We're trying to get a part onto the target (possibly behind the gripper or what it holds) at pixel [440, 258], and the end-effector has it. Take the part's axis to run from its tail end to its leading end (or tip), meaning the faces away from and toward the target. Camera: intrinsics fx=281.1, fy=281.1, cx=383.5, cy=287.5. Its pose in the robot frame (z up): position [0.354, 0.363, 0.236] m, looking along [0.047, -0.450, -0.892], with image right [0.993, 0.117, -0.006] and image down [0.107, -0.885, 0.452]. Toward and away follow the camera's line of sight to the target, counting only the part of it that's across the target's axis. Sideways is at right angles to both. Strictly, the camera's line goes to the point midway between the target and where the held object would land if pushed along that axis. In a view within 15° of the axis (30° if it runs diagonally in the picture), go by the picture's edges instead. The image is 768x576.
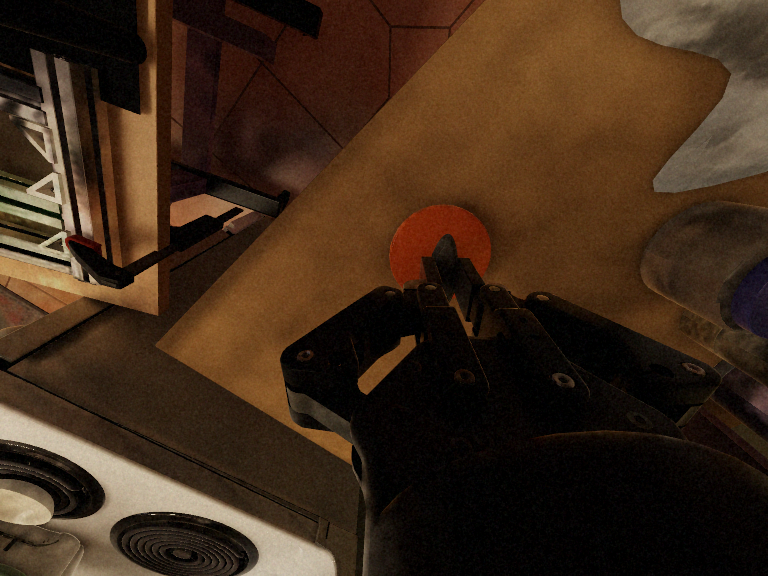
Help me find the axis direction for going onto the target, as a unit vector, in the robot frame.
[0.00, 0.00, -1.00]

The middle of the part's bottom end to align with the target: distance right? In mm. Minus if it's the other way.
3.5

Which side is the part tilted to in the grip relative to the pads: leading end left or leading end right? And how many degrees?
Hard to tell from this view: somewhere between 12° left and 23° right. I'd look again from closer, or from another side.

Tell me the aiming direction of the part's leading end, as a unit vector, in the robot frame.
[0.01, -0.02, -1.00]

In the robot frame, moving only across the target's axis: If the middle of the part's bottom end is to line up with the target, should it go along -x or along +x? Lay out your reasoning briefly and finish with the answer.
Move right ≈ 3.5 mm, along [0.83, 0.56, 0.00]
Move to the far side ≈ 10.2 mm, along [0.56, -0.83, 0.00]
x: 3.5 × 0.83 + 10.2 × 0.56 = 8.6 mm
Answer: +x

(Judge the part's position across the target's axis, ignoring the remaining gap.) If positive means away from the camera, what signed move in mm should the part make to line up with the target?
+10.2 mm

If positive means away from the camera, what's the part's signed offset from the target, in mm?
-10.2 mm
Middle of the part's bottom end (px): [442, 274]
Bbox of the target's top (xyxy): [389, 206, 491, 302]
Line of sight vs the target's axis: 23°
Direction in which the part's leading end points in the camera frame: [0.02, -0.43, 0.90]
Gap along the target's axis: 47.4 mm
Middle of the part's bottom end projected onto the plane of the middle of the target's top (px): [430, 248]
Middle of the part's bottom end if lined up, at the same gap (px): [453, 285]
